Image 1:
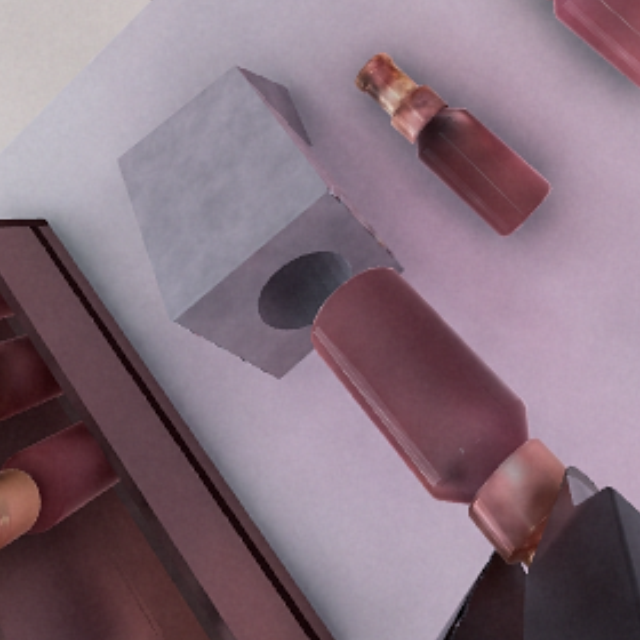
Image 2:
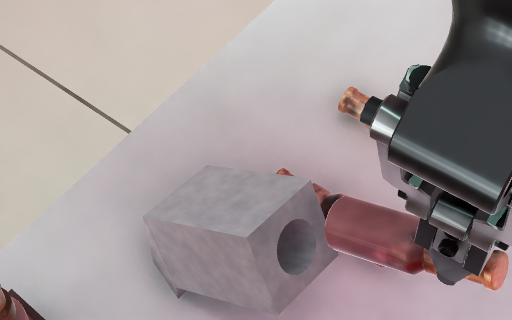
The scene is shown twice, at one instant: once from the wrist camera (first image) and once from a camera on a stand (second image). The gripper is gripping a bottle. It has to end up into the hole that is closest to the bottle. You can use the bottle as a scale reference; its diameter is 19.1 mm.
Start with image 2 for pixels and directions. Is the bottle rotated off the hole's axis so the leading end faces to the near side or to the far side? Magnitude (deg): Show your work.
If it were straight, the bottle would be seen about 50° from end-on
It's seen about 62° from end-on
Its rear end leans 62 - 50 = 12° to the far side, so its leading end points to the near side
Final answer: 12 degrees to the near side

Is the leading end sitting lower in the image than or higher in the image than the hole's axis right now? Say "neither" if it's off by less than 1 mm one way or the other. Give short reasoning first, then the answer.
Leading end at [337, 221], hole at [296, 246]
Gap along the axis ≈ 16.0 mm
Pushed straight in, it lands at [302, 215]
Its miss has a component of 31.9 px toward the top of the picture
Scale that way ≈ 2.83 px/mm
Offset = 31.9 / 2.83 = 11.3 mm
Final answer: higher
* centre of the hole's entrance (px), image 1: [307, 291]
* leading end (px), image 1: [351, 303]
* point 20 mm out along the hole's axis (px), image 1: [350, 366]
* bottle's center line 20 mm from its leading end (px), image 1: [428, 390]
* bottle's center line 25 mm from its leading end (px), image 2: [402, 240]
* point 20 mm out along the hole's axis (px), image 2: [339, 255]
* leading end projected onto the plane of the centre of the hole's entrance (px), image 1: [315, 247]
